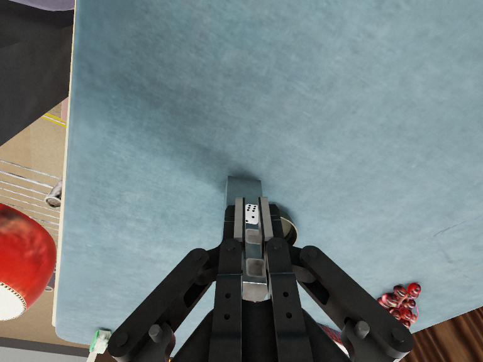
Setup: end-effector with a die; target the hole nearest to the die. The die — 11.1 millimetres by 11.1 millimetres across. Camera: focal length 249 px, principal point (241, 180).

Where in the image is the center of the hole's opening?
(254, 236)
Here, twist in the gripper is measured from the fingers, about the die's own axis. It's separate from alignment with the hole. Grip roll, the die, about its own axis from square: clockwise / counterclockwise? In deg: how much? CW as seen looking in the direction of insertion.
Clockwise, 15.0 degrees
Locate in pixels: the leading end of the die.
(251, 219)
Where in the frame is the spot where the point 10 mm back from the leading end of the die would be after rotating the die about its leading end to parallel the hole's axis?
(254, 210)
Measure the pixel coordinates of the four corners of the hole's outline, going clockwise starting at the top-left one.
(246, 229), (261, 231), (262, 243), (246, 241)
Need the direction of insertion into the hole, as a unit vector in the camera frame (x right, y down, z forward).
[-0.19, 0.75, 0.63]
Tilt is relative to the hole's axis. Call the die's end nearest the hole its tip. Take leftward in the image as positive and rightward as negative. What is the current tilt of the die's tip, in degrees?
-14.2°
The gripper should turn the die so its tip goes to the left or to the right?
So the tip goes to the left.
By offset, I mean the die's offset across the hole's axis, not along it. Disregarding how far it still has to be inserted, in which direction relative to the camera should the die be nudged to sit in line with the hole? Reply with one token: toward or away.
away
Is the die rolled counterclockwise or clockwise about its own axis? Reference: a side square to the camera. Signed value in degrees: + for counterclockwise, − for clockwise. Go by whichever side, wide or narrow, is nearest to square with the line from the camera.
-13.6
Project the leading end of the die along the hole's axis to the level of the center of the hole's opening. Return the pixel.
(245, 237)
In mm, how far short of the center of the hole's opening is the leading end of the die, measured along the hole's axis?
22 mm
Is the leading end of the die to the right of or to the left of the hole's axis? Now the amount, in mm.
Left, 6 mm
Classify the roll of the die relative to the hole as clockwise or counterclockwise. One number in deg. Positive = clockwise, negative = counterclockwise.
15.9
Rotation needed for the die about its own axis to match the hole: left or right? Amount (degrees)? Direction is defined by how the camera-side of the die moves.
Right, 15.9 degrees
